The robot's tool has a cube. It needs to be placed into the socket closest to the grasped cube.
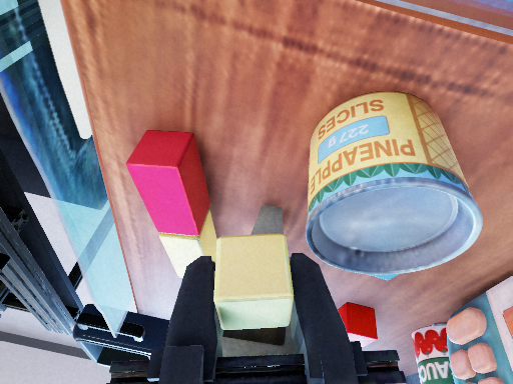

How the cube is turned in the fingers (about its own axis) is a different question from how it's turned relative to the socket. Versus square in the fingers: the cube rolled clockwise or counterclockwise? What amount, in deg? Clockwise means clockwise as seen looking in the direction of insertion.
Counterclockwise, 1°
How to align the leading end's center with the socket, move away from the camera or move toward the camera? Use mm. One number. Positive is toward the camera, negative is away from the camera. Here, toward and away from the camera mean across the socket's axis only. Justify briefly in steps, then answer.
Leading end at [254, 297], socket at [255, 307]
Gap along the axis ≈ 23.3 mm
Pushed straight in, it lands at [256, 316]
Its miss has a component of 8.7 px toward the camera
Scale that way ≈ 1.91 px/mm
Offset = 8.7 / 1.91 = 4.6 mm
=> -4.6
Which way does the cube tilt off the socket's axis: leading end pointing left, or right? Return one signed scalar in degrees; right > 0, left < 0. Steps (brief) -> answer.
Leading end at [254, 297]
20 mm back along its center line: [252, 275]
If it were straight, that would be at [252, 276]
The difference has a component of 0.9 px right
At about 2.41 px/mm, that's 0.9 / 2.41 = 0.4 mm
Its back end leans asin(0.4 / 20) = 1° that way, so its leading end points left
=> -1
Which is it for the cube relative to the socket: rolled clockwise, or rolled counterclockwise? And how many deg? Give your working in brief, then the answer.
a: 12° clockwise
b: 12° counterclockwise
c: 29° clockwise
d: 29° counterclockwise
Across its leading end, its midline runs from [222, 298] to [285, 295]
Matched to the socket, that would run from [223, 292] to [285, 301]
So it's rolled about 12° counterclockwise
=> b
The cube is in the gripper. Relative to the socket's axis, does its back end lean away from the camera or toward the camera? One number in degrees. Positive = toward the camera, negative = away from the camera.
-1
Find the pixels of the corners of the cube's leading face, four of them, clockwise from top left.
[223, 270], [282, 267], [289, 327], [221, 331]
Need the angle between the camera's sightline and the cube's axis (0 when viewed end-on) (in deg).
25°
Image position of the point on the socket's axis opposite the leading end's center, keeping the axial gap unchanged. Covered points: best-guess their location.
[252, 287]
